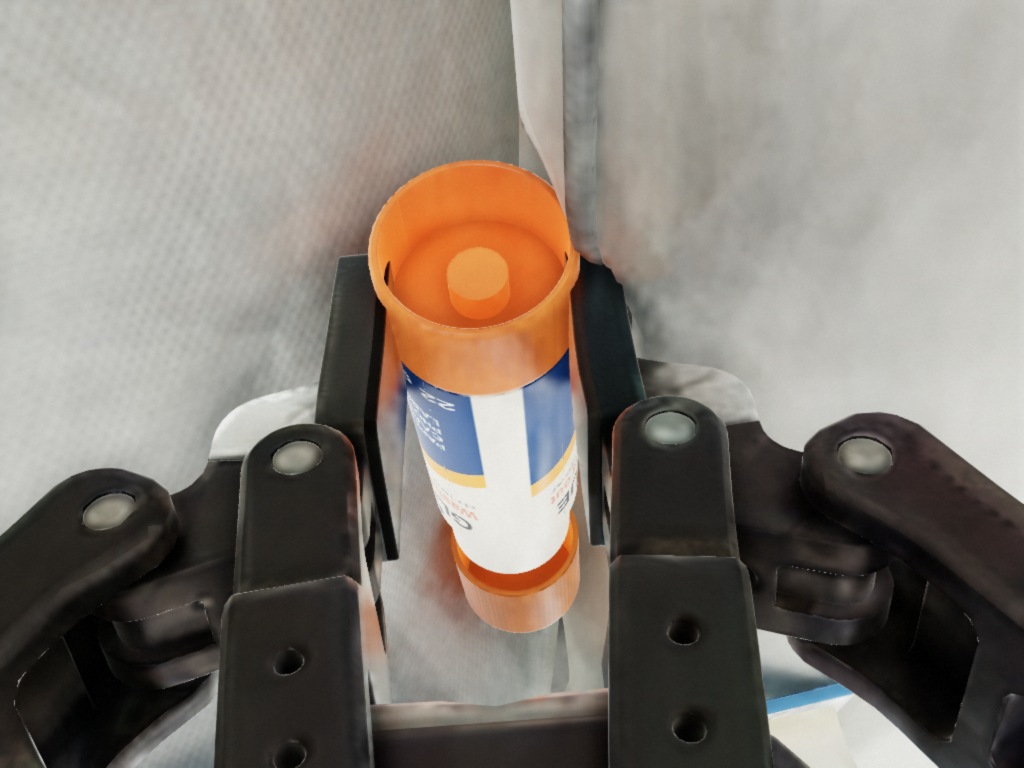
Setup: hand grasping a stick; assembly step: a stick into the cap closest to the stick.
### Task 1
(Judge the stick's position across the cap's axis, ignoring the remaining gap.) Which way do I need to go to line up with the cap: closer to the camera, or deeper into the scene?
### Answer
Deeper into the scene.
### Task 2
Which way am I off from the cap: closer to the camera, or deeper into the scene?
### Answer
Closer to the camera.
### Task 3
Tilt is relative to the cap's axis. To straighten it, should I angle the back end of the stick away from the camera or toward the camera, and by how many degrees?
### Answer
Away from the camera, 4 degrees
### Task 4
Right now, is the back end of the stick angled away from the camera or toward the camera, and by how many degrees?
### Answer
Toward the camera, 4 degrees
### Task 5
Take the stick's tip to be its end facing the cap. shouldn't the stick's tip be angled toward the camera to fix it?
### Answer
yes
